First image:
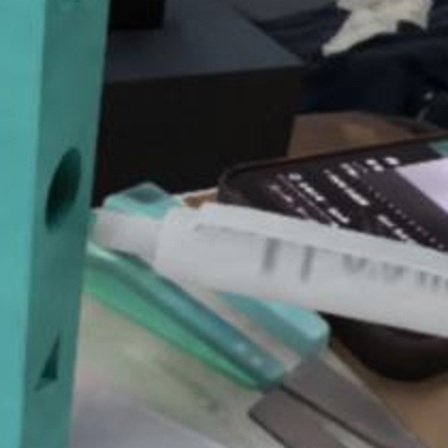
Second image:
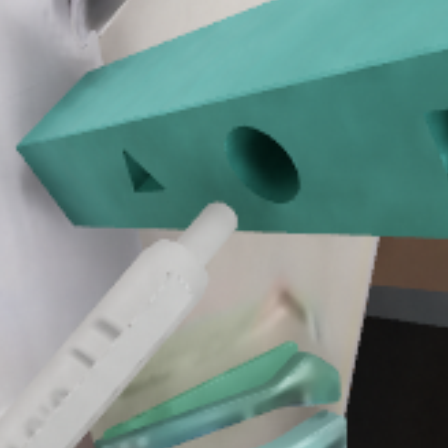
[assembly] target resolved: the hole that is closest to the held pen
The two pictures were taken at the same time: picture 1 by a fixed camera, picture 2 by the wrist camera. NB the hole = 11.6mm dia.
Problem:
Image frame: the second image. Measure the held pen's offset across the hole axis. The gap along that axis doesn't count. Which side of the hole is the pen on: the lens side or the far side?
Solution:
the far side
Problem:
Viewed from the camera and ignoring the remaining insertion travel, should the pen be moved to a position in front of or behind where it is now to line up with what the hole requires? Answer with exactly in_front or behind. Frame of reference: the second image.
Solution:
in_front
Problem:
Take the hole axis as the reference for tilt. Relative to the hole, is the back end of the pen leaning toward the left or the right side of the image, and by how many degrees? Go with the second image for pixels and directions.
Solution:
Toward the right side, 3 degrees
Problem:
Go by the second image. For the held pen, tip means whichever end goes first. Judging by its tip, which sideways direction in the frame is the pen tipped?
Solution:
Left
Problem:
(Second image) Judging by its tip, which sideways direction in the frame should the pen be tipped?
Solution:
Right
